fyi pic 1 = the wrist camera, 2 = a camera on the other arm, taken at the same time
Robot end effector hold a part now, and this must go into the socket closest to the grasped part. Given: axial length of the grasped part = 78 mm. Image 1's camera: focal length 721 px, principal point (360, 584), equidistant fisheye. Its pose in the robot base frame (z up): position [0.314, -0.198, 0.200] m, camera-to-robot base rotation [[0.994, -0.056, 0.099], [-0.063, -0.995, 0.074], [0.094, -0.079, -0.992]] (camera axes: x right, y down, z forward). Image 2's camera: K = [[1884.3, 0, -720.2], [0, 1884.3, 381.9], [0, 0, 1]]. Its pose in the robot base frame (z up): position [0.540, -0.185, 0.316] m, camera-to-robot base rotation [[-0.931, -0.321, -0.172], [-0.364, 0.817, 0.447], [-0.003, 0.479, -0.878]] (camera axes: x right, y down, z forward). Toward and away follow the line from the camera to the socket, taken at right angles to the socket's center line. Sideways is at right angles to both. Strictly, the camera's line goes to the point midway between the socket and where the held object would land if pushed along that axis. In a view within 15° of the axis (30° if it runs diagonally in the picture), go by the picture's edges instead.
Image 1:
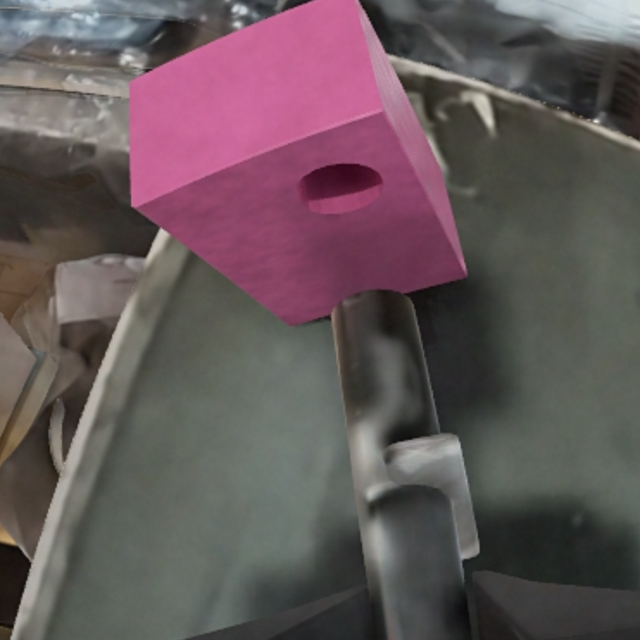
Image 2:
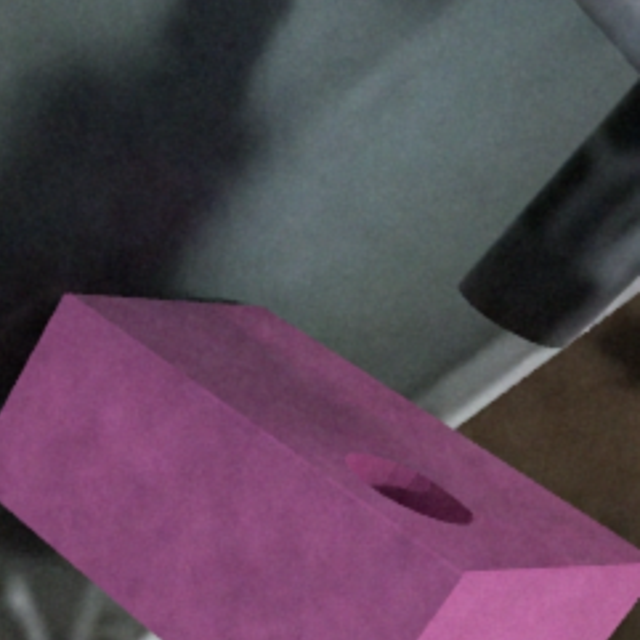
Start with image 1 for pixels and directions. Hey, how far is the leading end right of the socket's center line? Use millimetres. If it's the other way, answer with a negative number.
2.1

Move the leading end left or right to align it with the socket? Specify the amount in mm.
left, 2.1 mm
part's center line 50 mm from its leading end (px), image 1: (412, 559)

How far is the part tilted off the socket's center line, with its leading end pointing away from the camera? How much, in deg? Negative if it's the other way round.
10

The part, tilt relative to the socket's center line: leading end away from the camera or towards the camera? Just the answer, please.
away
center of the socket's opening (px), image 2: (409, 488)
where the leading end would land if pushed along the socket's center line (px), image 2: (397, 485)
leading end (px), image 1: (372, 312)

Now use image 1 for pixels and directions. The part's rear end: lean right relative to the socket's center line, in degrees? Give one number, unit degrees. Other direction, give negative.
-1
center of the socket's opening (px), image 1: (338, 189)
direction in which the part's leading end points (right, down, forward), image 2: [-0.31, 0.74, 0.60]
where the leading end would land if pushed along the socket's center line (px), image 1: (348, 188)
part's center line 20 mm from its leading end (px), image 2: (614, 204)
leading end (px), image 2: (511, 314)
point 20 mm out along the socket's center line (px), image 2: (484, 376)
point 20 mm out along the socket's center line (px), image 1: (353, 269)

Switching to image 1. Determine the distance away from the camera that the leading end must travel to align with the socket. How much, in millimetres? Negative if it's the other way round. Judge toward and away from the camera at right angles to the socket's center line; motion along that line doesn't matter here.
-0.3
